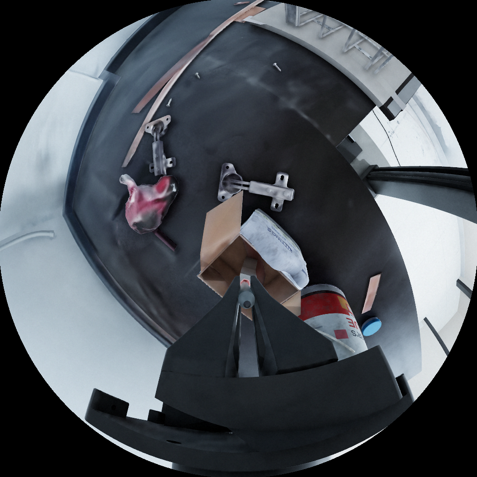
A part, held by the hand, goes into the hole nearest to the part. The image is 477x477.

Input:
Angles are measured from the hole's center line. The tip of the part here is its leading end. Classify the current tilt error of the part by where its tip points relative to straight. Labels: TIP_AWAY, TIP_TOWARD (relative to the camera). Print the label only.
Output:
TIP_AWAY

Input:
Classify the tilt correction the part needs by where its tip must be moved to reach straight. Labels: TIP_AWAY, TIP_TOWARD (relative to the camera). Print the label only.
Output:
TIP_TOWARD

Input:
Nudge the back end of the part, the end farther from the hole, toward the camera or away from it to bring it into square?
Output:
Away from it

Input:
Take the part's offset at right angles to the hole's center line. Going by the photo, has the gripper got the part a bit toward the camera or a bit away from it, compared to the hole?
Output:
A bit toward the camera, 2.4 mm.

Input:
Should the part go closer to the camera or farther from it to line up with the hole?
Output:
Farther

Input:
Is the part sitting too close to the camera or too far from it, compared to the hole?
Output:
Too close
